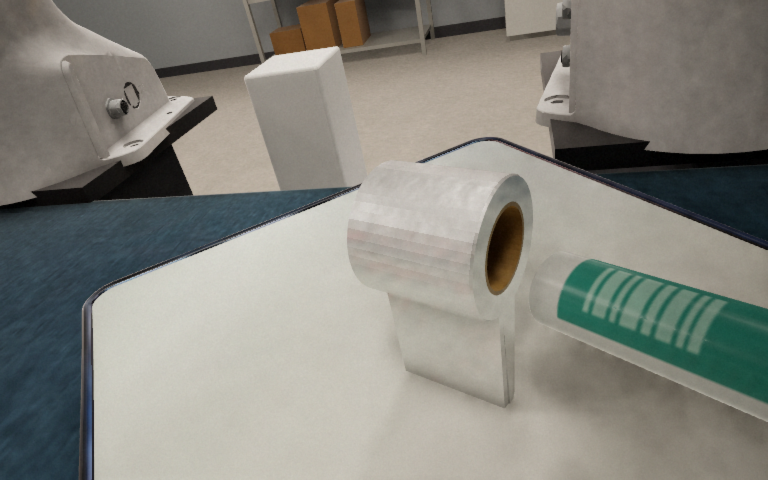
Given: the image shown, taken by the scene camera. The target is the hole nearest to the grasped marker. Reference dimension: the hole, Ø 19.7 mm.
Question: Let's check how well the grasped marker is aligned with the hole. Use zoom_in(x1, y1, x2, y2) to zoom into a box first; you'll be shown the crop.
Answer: zoom_in(398, 70, 768, 440)
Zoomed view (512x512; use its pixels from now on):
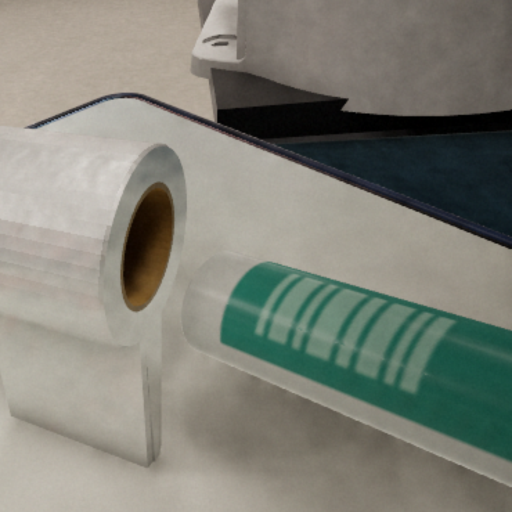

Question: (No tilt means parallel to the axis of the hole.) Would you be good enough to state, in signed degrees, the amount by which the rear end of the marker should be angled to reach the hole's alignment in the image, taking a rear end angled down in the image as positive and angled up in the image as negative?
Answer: -5.4°

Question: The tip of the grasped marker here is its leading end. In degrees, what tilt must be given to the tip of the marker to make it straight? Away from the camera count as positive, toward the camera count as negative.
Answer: -18.6°

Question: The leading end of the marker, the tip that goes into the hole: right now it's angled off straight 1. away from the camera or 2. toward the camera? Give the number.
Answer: 1

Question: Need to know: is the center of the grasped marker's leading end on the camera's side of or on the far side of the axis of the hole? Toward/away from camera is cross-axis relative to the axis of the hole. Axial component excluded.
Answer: Far side

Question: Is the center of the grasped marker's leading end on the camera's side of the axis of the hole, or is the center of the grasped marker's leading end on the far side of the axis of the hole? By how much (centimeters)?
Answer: 0.37 cm to the far side
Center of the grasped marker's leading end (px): [214, 300]
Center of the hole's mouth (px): [149, 247]
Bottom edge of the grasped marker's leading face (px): [199, 351]
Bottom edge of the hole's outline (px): [136, 306]
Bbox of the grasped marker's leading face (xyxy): [179, 249, 247, 351]
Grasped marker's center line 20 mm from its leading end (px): [335, 344]
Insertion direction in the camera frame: [-0.81, -0.18, 0.56]
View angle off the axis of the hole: 69.5°
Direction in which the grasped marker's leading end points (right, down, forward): [-0.57, -0.22, 0.79]
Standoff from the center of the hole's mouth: 1.12 cm
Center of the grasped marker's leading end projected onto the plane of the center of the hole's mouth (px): [149, 285]
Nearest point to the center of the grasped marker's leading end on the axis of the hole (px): [216, 260]
